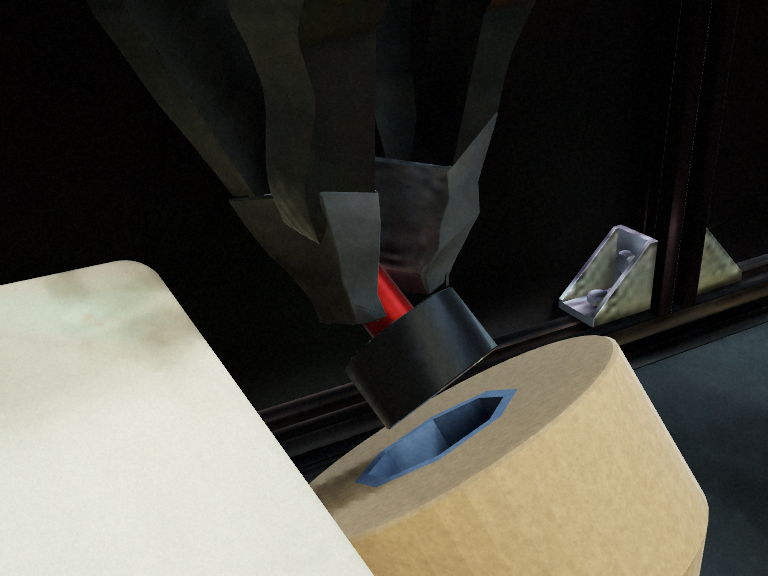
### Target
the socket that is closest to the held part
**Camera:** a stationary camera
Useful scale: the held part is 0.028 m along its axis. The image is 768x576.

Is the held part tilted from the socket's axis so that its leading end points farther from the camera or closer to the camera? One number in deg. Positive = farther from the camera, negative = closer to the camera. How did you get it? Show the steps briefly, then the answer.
Leading end at (443, 388)
10 mm back along its center line: (410, 346)
If it were straight, that would be at (416, 342)
The difference has a component of 1.1 px farther from the camera
At about 0.59 px/mm, that's 1.1 / 0.59 = 1.9 mm
Its rear end leans asin(1.9 / 10) = 11° that way, so its leading end points closer to the camera
So: -11

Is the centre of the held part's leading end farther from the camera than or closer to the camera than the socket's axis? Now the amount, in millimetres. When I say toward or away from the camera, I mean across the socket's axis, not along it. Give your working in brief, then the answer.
Leading end at (443, 388), socket at (435, 435)
Gap along the axis ≈ 8.0 mm
Pushed straight in, it lands at (464, 425)
Its miss has a component of 5.8 px closer to the camera
Scale that way ≈ 1.14 px/mm
Offset = 5.8 / 1.14 = 5.1 mm
So: Closer, 5.1 mm

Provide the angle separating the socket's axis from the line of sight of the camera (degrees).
78°

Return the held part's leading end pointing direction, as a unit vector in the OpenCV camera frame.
[0.60, 0.79, -0.14]

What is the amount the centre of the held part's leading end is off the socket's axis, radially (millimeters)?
7.7 mm
